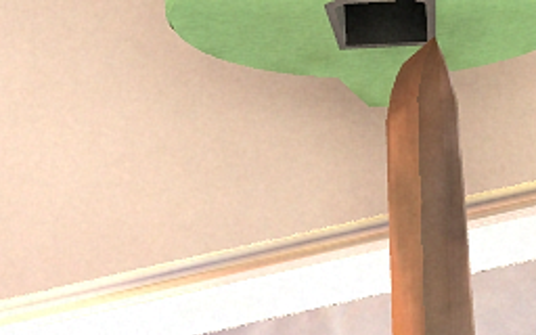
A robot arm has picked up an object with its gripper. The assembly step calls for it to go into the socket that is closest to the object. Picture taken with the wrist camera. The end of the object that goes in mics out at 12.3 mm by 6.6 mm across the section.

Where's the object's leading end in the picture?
(418, 49)
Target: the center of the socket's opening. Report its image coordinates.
(383, 24)
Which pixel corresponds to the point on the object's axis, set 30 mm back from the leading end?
(431, 289)
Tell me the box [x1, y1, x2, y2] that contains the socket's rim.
[334, 0, 427, 45]
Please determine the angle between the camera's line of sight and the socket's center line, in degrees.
72 degrees
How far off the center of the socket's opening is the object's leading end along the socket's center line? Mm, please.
3.2 mm
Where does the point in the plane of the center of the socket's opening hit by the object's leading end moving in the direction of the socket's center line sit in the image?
(416, 23)
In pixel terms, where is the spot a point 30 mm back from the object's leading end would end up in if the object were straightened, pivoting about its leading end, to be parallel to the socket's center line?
(432, 289)
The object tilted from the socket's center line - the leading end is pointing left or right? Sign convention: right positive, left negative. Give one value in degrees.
0
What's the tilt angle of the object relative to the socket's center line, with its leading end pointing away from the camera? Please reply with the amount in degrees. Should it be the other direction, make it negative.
2
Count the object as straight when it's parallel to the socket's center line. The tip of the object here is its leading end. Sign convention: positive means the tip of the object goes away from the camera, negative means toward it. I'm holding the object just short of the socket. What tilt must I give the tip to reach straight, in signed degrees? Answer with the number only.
-2
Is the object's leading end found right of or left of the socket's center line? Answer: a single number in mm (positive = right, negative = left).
4.1
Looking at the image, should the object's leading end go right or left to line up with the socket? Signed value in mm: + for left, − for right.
4.1
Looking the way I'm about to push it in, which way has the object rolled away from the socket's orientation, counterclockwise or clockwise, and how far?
Clockwise, 23°.
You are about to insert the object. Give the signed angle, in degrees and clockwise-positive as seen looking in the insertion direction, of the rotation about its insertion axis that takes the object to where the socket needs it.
-23°
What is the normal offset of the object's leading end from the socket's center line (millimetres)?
4.2 mm
